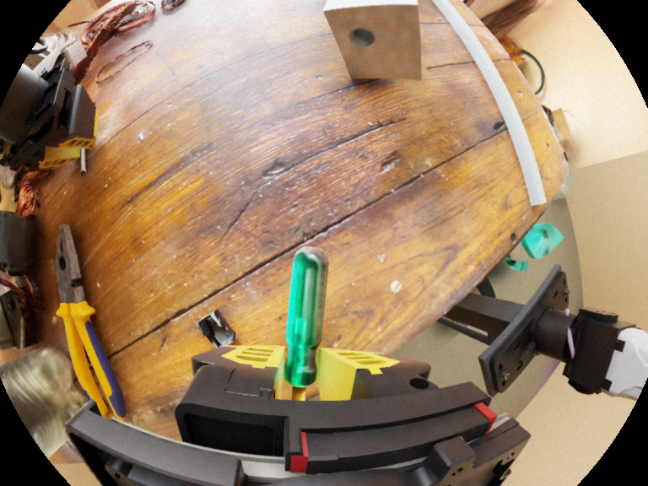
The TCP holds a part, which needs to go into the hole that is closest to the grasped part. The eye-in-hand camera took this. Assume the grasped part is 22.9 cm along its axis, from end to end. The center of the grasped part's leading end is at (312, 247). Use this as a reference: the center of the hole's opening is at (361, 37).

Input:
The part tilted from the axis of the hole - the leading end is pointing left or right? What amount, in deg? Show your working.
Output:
Leading end at (312, 247)
50 mm back along its center line: (303, 341)
If it were straight, that would be at (295, 337)
The difference has a component of 8.3 px right
At about 1.88 px/mm, that's 8.3 / 1.88 = 4.4 mm
Its back end leans asin(4.4 / 50) = 5° that way, so its leading end points left
Answer: 5° left
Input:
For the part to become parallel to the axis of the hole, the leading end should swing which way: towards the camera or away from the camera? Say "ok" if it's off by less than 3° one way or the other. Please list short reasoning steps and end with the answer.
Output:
Leading end at (312, 247)
50 mm back along its center line: (303, 341)
If it were straight, that would be at (295, 337)
The difference has a component of 4.0 px towards the camera
At about 0.65 px/mm, that's 4.0 / 0.65 = 6.2 mm
Its back end leans asin(6.2 / 50) = 7° that way, so its leading end points away from the camera
Answer: towards
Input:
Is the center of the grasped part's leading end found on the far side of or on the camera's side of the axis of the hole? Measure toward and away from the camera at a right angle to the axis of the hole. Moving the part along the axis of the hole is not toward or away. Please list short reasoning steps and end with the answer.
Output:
Leading end at (312, 247), hole at (361, 37)
Gap along the axis ≈ 172.2 mm
Pushed straight in, it lands at (358, 29)
Its miss has a component of 7.3 px towards the camera
Scale that way ≈ 0.89 px/mm
Offset = 7.3 / 0.89 = 8.2 mm
Answer: camera's side
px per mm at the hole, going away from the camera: 0.9
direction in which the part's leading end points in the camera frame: [0.10, -0.98, 0.17]
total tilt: 9°
